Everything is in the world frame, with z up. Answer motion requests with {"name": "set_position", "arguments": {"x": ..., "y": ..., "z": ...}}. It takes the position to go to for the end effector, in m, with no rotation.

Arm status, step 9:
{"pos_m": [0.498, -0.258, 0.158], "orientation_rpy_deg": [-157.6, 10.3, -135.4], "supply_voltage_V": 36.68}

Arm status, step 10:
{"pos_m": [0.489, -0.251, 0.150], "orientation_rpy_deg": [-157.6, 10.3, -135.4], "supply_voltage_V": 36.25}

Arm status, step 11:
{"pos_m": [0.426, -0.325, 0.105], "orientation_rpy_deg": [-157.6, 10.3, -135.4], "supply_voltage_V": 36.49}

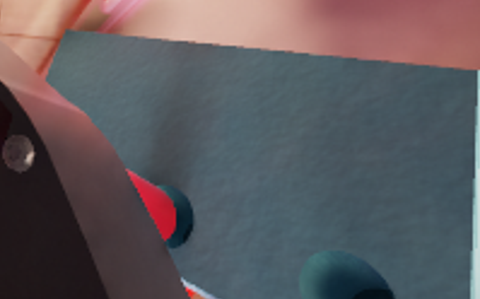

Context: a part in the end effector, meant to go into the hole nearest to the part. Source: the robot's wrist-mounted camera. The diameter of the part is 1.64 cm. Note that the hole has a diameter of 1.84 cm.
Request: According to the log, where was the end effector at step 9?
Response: [0.498, -0.258, 0.158]

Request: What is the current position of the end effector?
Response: [0.426, -0.325, 0.105]

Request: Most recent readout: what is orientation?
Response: [-157.6, 10.3, -135.4]
